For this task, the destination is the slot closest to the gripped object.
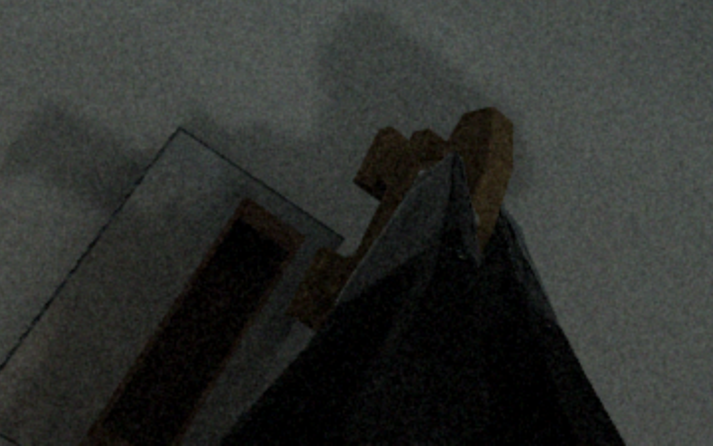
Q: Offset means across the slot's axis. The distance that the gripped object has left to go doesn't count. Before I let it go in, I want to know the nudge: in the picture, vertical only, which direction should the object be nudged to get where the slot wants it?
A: Down
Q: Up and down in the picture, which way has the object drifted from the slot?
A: Up
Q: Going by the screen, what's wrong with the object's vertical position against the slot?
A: It's high
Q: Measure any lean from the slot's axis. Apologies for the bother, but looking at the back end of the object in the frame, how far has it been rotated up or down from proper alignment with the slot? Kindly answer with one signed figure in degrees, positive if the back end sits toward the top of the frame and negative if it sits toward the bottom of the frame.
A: +3°
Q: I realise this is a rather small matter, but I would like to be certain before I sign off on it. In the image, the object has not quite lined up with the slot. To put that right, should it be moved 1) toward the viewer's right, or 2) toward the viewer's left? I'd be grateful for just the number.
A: 2
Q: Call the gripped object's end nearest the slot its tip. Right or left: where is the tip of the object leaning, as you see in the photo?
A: left
